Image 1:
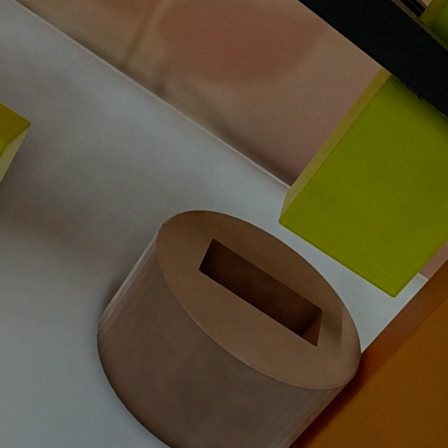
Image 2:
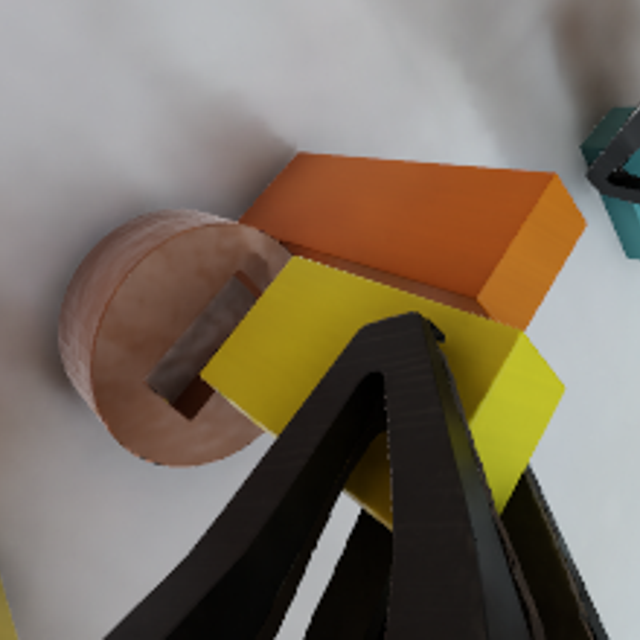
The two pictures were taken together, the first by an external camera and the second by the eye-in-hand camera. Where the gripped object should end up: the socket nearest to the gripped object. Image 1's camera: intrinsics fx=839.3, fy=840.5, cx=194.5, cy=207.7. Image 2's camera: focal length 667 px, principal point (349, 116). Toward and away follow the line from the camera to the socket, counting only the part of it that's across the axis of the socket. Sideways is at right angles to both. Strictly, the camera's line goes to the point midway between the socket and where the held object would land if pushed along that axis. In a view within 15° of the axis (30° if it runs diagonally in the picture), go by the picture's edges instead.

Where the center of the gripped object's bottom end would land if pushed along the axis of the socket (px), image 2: (230, 311)
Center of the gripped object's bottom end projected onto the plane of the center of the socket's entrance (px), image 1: (290, 303)
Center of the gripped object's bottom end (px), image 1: (337, 245)
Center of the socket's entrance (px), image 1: (263, 290)
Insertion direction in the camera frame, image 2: [-0.58, 0.00, 0.81]
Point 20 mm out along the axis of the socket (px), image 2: (258, 371)

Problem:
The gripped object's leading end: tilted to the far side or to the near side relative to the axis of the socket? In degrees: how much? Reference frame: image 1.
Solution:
0.6° to the far side

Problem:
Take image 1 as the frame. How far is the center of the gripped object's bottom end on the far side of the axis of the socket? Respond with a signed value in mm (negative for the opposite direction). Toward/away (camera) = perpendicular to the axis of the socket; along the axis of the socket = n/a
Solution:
4

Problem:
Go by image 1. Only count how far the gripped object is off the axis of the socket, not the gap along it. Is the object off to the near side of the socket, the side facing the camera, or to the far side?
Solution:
far

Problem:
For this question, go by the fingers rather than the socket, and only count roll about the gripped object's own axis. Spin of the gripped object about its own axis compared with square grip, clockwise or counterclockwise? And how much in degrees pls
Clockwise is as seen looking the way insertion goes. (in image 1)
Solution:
0.3° clockwise
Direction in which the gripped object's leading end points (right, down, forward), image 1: [-0.50, 0.73, 0.47]
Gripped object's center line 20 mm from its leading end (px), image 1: (396, 175)

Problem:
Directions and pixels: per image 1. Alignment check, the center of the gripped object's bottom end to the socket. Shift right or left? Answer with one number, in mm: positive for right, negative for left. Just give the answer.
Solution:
-6

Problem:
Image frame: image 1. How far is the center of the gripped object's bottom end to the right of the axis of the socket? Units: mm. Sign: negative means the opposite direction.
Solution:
6
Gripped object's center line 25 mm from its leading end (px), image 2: (342, 371)
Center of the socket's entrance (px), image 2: (215, 343)
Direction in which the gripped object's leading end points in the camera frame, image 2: [-0.59, -0.01, 0.81]
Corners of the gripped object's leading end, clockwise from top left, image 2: (293, 253), (333, 296), (245, 415), (197, 374)
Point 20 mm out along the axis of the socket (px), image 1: (314, 224)
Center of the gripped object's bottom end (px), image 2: (269, 332)
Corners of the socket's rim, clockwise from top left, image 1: (212, 237), (322, 309), (316, 347), (198, 270)
